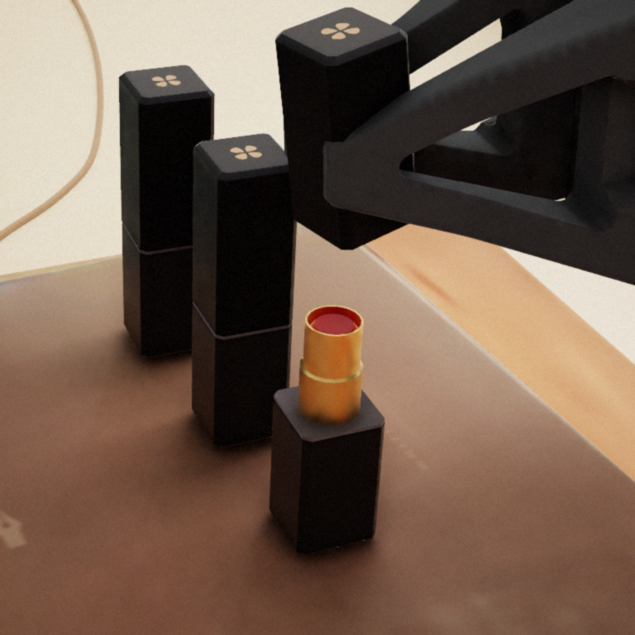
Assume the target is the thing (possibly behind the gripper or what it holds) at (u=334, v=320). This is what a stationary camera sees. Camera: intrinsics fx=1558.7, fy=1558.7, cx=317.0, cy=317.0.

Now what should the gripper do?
Swing the held cap's top 7° to the right and 3° away from the viewer, pivoting on its leading end. Move the held cap 3.1 mm to the left and 4.6 mm toward the viewer. Then slide it straight on.

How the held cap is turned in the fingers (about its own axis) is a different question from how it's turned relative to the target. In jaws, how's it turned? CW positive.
-13°

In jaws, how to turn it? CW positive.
+13°

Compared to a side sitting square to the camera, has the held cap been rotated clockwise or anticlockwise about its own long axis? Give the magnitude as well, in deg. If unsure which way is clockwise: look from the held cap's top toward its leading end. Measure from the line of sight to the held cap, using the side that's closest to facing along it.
35° anticlockwise
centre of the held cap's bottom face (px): x=355, y=217
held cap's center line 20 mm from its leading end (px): x=348, y=135
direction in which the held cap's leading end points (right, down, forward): [0.08, 0.83, 0.56]

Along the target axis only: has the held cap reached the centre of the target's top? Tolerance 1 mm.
no
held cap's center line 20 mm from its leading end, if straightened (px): x=360, y=133
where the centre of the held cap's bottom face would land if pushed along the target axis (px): x=348, y=310
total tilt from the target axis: 8°
